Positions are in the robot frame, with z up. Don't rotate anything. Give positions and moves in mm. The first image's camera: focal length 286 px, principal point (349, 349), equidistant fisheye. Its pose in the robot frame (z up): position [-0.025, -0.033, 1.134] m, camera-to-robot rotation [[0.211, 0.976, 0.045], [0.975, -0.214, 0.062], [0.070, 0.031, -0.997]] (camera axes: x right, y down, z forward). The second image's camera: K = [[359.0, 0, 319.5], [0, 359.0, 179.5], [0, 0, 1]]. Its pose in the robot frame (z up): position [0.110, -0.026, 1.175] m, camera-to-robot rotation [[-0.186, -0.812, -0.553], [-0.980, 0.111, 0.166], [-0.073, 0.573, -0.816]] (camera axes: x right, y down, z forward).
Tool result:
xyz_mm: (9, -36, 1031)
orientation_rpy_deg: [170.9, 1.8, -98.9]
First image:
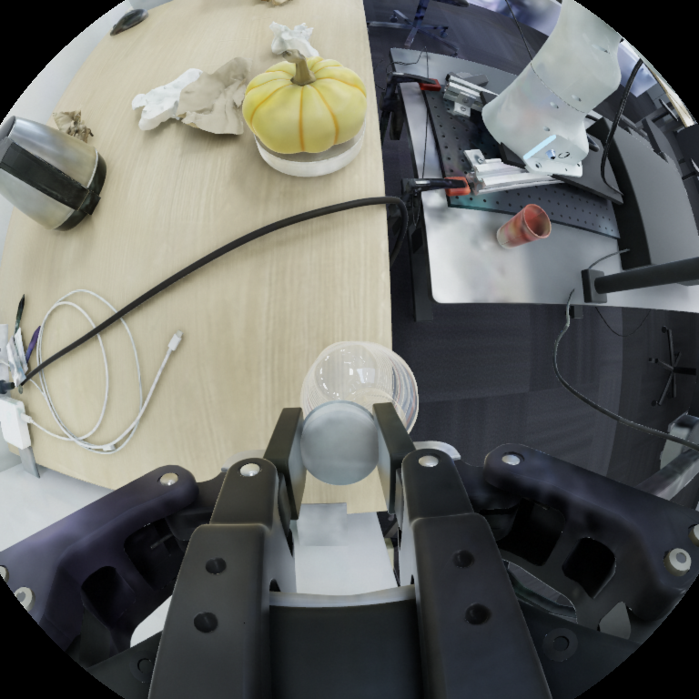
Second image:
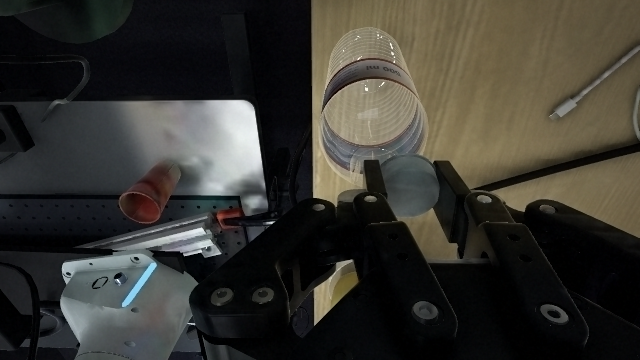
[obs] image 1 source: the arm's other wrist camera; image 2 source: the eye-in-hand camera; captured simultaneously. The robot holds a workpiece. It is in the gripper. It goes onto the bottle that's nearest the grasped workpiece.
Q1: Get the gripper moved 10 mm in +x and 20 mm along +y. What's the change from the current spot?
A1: (10, 20, 0)
